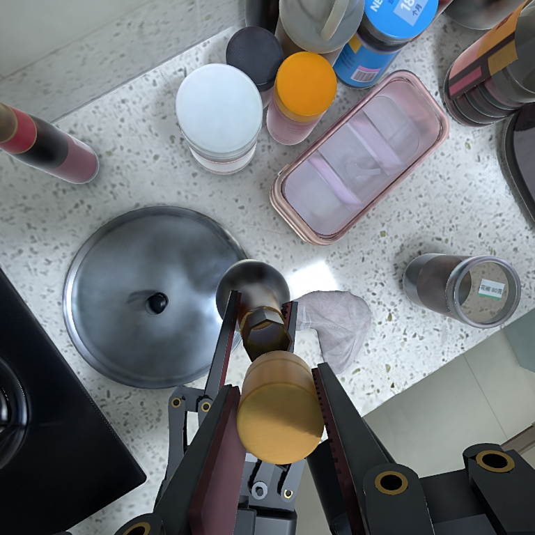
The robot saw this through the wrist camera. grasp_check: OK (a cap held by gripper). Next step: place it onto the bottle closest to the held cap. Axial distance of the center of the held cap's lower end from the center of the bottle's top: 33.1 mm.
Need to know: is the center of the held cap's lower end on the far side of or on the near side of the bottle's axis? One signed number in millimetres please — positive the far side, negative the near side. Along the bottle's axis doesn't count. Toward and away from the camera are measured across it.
9.2

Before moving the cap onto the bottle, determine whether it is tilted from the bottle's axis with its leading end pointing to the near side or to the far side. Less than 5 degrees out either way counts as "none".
none
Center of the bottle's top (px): (268, 343)
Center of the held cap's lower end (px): (279, 383)
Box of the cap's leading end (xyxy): [244, 350, 313, 415]
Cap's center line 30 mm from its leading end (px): (280, 421)
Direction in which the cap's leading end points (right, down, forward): [0.02, -0.14, 0.99]
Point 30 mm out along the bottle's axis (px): (274, 362)
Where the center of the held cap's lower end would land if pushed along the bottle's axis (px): (271, 358)
